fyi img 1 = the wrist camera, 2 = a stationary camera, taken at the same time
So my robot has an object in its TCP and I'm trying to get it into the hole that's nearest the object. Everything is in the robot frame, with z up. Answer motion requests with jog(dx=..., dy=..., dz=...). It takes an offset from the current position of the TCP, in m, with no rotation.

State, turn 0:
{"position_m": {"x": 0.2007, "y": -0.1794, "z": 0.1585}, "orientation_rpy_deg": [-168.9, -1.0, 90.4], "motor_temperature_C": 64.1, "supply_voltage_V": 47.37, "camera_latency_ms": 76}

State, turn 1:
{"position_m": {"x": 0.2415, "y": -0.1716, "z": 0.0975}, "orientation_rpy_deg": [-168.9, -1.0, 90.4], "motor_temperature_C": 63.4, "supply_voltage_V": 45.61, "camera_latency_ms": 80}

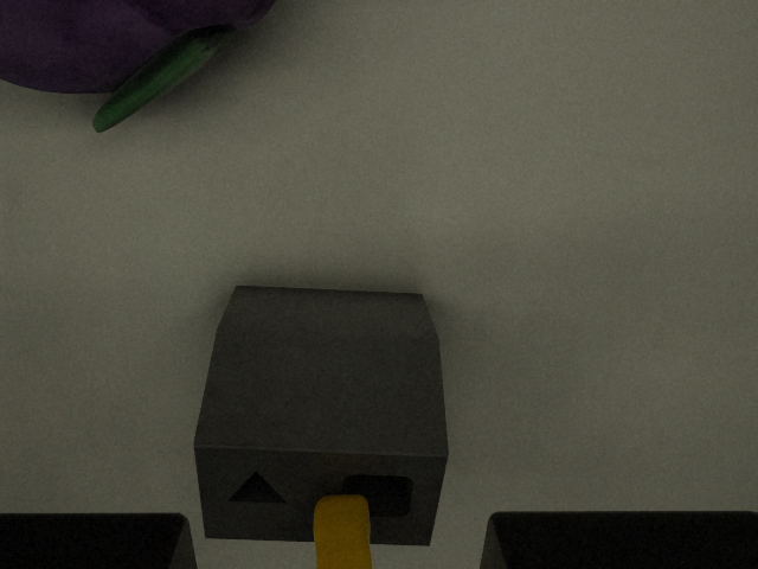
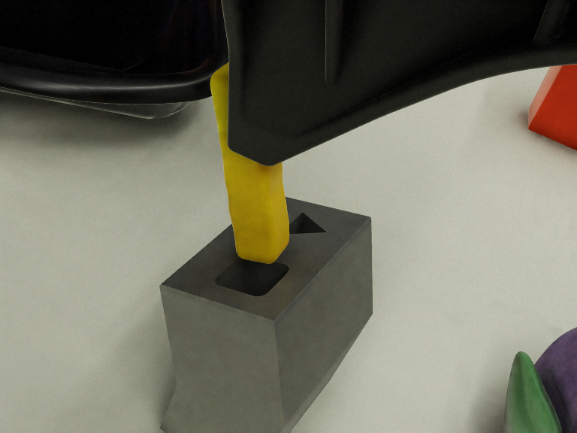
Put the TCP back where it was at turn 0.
jog(dx=-0.0408, dy=-0.0078, dz=0.0610)

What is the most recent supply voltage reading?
45.61 V
